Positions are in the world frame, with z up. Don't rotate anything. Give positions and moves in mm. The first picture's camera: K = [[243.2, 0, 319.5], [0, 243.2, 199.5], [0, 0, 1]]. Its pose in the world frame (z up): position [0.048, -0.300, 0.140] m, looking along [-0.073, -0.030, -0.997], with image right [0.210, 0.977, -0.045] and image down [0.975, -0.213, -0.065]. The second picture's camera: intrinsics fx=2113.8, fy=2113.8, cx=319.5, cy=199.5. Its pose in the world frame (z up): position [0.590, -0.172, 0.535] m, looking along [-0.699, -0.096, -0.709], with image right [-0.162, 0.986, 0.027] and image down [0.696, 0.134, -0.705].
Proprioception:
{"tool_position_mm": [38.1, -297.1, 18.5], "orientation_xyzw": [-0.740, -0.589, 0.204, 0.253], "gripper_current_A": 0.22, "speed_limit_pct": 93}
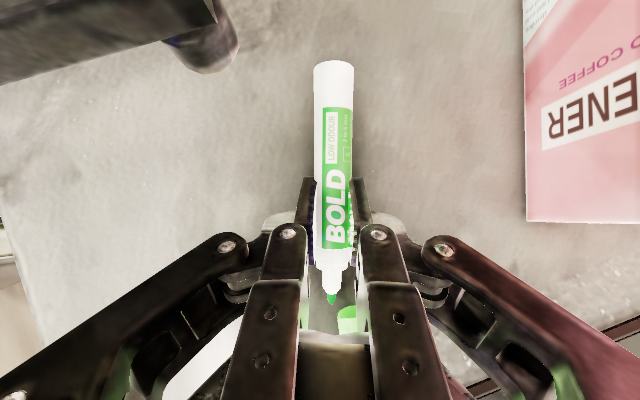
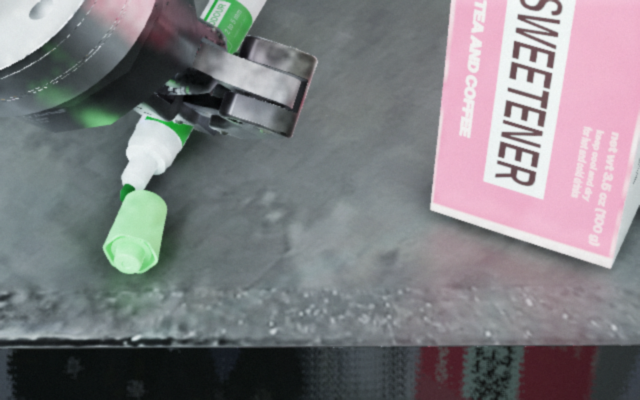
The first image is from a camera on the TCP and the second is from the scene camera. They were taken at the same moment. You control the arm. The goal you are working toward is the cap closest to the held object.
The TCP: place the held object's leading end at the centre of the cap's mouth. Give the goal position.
[42.4, -287.8, 22.0]
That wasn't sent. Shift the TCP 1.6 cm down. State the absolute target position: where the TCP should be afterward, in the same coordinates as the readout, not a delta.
[38.1, -297.1, 2.5]
